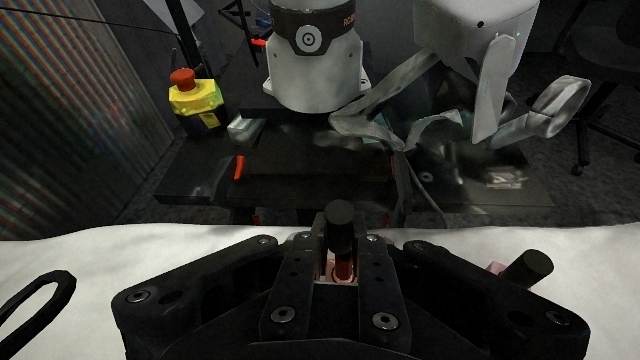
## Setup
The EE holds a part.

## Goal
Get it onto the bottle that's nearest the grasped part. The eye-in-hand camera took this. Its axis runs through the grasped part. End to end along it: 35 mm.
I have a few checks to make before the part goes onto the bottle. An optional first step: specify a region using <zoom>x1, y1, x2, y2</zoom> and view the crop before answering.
<zoom>290, 190, 390, 290</zoom>
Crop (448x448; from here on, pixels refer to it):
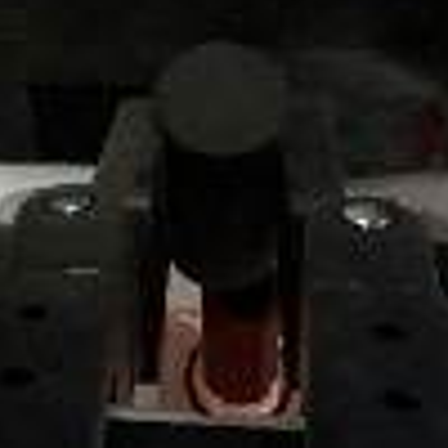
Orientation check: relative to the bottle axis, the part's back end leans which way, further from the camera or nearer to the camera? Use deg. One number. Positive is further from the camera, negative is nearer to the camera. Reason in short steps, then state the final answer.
If it were straight, the part would be seen about 28° from end-on
It's seen about 28° from end-on
Its back end leans 28 - 28 = 0°
=> 0
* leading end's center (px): [222, 235]
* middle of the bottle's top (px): [242, 291]
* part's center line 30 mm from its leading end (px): [221, 117]
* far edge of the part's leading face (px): [224, 183]
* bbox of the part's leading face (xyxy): [163, 184, 281, 290]
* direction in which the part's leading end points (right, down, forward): [0.06, 0.66, 0.75]
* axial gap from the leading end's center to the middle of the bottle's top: 13.0 mm
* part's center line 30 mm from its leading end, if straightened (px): [223, 117]
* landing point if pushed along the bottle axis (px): [221, 277]
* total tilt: 0°
